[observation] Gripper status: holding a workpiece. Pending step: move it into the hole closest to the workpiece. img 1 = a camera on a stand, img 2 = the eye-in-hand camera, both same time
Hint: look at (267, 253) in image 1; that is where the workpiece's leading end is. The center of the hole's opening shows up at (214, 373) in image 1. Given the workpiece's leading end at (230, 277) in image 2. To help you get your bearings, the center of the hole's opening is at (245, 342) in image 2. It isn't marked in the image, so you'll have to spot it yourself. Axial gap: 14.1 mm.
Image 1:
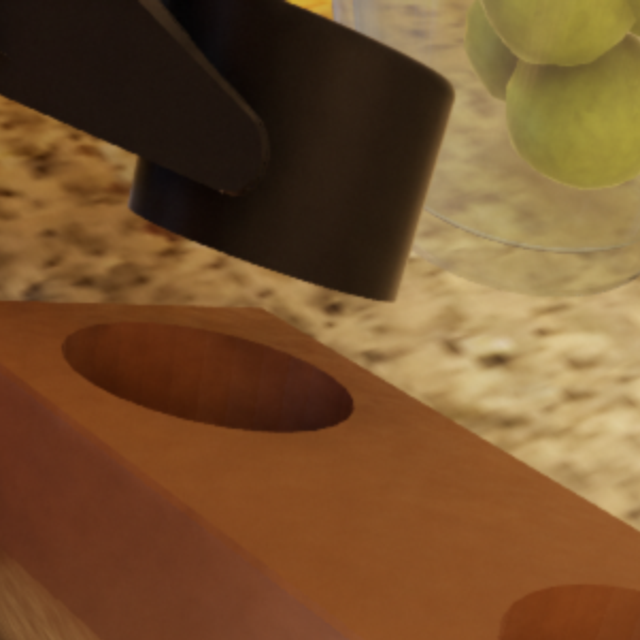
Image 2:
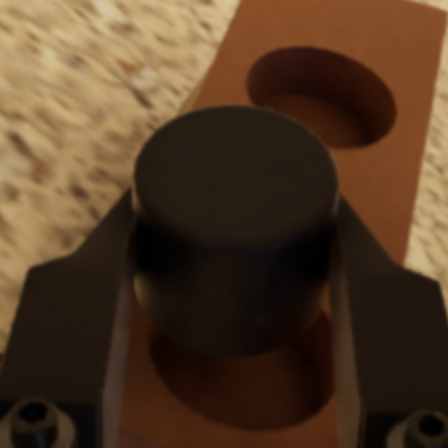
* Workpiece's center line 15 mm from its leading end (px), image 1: (301, 117)
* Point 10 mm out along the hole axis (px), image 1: (226, 289)
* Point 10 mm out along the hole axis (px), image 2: (257, 303)
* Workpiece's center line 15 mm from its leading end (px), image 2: (234, 211)
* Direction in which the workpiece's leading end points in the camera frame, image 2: [-0.03, 0.82, 0.57]
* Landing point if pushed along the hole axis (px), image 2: (214, 334)
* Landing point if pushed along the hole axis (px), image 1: (249, 371)

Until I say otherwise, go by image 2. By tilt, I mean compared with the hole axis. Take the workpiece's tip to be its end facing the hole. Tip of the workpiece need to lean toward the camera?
Yes

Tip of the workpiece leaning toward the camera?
No

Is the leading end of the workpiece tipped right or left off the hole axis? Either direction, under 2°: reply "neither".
Right

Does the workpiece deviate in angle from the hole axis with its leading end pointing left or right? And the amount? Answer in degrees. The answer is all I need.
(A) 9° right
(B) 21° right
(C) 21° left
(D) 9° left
A

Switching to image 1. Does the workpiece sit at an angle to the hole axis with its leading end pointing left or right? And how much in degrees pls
5° left

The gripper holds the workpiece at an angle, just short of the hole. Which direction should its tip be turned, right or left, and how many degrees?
Right, 5 degrees
